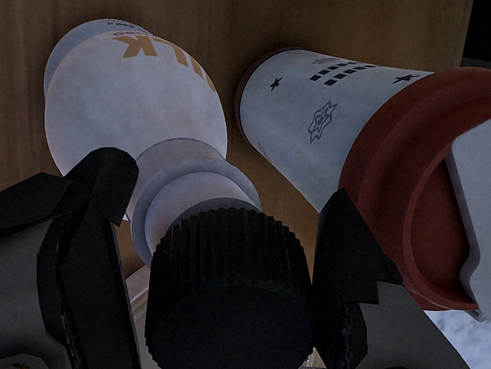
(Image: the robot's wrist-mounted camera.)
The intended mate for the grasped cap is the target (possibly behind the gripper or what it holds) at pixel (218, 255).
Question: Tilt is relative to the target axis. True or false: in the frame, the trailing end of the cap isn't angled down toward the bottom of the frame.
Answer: False
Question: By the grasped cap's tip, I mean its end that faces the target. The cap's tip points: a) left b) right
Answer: b
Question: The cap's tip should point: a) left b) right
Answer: a
